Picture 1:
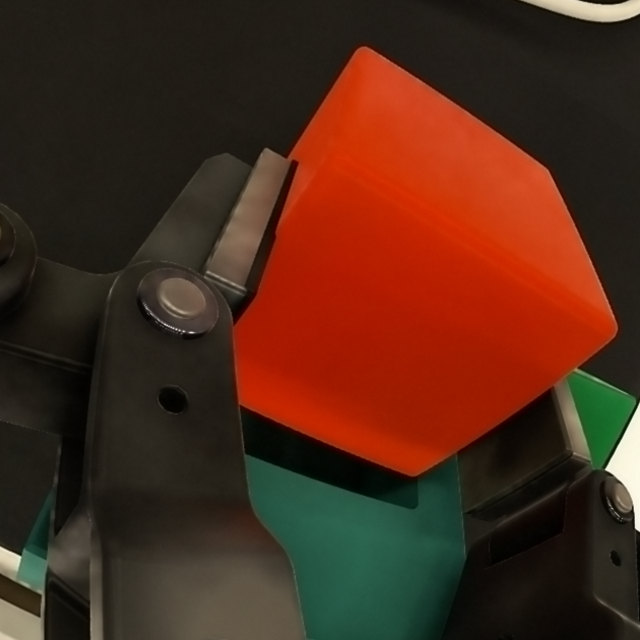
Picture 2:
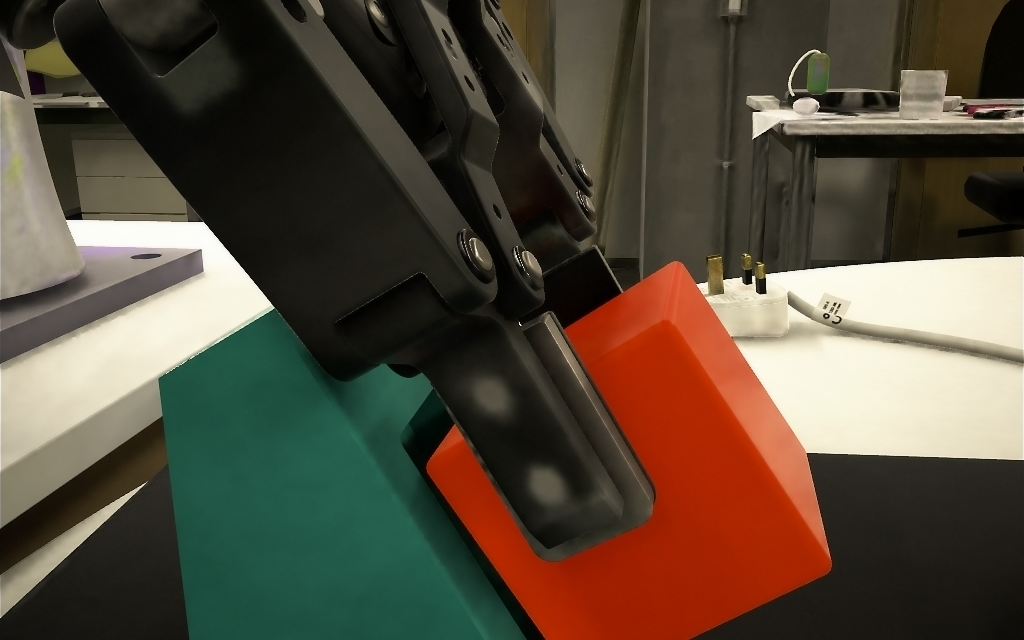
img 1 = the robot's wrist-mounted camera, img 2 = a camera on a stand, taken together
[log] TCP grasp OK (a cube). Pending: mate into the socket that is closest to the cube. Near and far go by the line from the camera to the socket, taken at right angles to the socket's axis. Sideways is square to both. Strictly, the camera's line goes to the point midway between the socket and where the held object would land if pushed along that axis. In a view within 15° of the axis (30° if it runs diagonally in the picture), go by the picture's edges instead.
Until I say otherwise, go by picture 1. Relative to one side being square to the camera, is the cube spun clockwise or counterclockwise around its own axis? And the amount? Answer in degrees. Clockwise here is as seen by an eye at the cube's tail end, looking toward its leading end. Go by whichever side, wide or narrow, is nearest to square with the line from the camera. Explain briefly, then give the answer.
Across its leading end, its midline runs from x=219, y=284 to x=417, y=385
Square to the camera, that would run from x=240, y=259 to x=408, y=417
So it's rolled about 23° counterclockwise
Final answer: 23° counterclockwise
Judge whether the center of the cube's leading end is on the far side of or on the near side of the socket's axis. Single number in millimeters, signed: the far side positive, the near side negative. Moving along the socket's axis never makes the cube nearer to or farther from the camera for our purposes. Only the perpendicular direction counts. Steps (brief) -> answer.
Picture 1: leading end at x=323, y=339, socket at x=313, y=367
Picture 2: leading end at x=527, y=518, socket at x=501, y=494
Let g be the gap along the axis, d the offset away from picture 1's camera, and s the offset to the right in picture 1
s ≈ -2.3 mm
In picture 1 it looks 5.9 mm out along the axis: 0.74 g + 0.67 d + 0.01 s = 5.9
In picture 2 it looks 6.6 mm across the axis (down is positive): 1.0 d - 0.09 s = 6.6
Solving: g = 2.2 mm, d = 6.4 mm
Final answer: 6.4
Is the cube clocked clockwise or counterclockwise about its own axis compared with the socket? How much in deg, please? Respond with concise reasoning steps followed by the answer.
Across its leading end, its midline runs from x=219, y=284 to x=417, y=385
Matched to the socket, that would run from x=218, y=286 to x=417, y=382
So it's rolled about 2° clockwise
Final answer: 2° clockwise
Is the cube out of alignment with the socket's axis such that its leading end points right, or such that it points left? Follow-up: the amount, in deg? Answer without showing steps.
3° left
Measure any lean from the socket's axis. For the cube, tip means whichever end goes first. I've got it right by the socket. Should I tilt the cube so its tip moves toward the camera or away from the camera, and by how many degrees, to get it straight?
Tip toward the camera, 3°
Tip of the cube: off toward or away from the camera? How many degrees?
Away, 3°
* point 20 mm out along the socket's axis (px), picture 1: x=368, y=305
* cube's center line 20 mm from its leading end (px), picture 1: x=378, y=281
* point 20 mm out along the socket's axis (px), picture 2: x=588, y=451
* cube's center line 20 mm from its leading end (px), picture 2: x=611, y=472
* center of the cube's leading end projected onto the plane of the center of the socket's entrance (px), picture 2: x=518, y=523
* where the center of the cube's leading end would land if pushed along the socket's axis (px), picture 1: x=318, y=345
